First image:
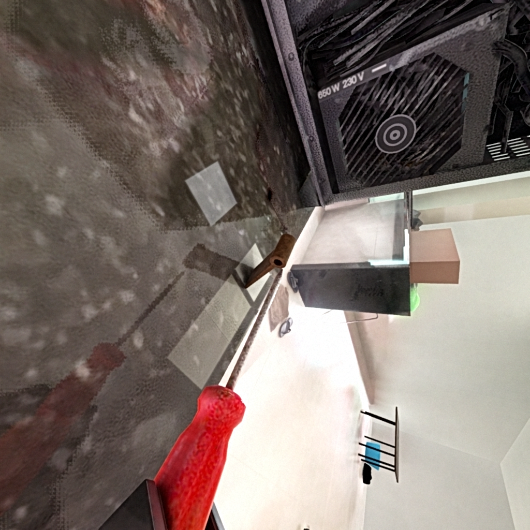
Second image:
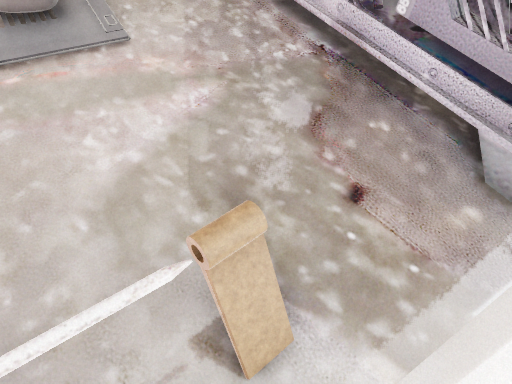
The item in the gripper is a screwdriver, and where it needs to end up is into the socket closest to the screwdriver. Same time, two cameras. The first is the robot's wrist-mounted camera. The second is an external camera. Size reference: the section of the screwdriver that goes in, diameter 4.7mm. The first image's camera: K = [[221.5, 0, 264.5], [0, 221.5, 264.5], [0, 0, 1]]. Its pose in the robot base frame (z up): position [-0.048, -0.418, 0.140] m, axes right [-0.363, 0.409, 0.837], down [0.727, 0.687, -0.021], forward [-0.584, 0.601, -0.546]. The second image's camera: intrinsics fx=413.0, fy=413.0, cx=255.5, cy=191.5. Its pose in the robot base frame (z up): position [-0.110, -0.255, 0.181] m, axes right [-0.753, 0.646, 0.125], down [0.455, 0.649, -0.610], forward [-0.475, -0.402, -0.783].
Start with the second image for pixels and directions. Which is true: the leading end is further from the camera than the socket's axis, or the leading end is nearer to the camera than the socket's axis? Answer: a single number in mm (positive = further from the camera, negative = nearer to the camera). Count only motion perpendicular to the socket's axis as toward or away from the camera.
-5

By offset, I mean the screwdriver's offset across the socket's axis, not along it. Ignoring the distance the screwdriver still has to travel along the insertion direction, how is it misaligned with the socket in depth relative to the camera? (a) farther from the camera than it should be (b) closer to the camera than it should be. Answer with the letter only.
b

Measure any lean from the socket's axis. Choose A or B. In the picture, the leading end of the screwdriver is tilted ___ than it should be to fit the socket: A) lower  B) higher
A

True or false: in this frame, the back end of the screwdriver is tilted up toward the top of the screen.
True
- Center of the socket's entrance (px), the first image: (277, 262)
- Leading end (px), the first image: (282, 269)
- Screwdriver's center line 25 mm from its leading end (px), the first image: (271, 294)
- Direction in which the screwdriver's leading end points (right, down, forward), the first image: [0.36, -0.68, 0.64]
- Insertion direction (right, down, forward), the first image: [0.36, -0.73, 0.58]
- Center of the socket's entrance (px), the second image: (197, 253)
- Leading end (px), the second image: (191, 260)
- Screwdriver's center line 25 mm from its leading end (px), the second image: (119, 299)
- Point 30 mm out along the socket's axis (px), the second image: (118, 304)
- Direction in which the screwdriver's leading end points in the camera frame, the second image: [0.79, -0.39, 0.48]
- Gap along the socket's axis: 4 mm
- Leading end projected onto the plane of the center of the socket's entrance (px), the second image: (202, 253)
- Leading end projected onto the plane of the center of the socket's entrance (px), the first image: (284, 265)

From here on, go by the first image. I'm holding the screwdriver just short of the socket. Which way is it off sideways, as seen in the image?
Right.

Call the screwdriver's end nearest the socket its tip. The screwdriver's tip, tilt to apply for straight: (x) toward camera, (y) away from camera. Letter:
x

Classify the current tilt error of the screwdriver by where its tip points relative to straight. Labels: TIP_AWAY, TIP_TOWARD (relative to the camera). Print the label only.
TIP_AWAY
